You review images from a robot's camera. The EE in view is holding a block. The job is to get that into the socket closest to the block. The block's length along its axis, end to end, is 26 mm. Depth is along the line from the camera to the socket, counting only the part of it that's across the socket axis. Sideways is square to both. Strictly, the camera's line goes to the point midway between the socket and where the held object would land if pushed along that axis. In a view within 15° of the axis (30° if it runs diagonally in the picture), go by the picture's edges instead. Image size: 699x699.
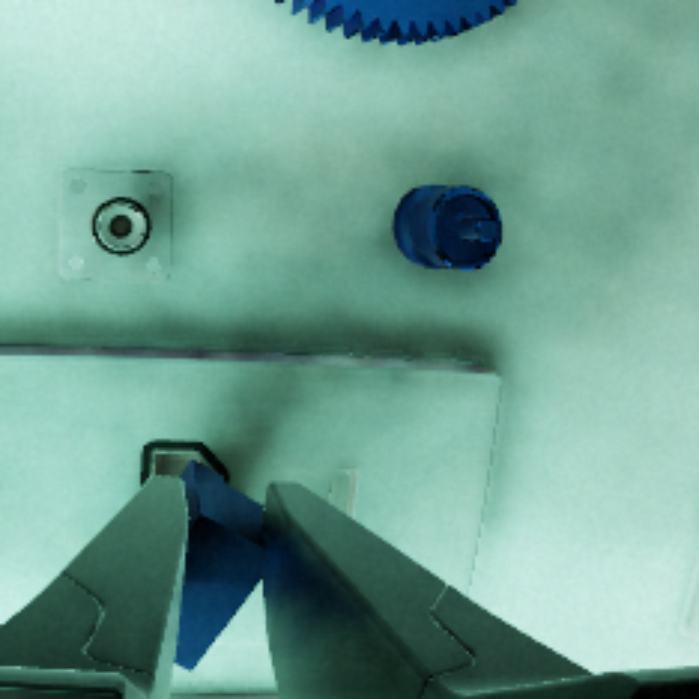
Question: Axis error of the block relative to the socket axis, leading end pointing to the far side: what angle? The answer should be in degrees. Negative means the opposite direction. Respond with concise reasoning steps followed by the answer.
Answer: Leading end at (185, 512)
20 mm back along its center line: (193, 574)
If it were straight, that would be at (203, 561)
The difference has a component of 9.2 px to the far side
At about 6.61 px/mm, that's 9.2 / 6.61 = 1.4 mm
Its back end leans asin(1.4 / 20) = 4° that way, so its leading end points to the near side
Final answer: -4
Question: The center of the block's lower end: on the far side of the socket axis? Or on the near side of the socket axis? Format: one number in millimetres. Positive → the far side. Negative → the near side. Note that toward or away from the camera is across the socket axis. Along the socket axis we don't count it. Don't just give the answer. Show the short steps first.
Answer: Leading end at (185, 512), socket at (183, 509)
Gap along the axis ≈ 2.9 mm
Pushed straight in, it lands at (183, 506)
Its miss has a component of 2.8 px to the near side
Scale that way ≈ 5.79 px/mm
Offset = 2.8 / 5.79 = 0.5 mm
Final answer: -0.5
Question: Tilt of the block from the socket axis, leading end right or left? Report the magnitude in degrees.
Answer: 6° right
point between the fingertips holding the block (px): (210, 516)
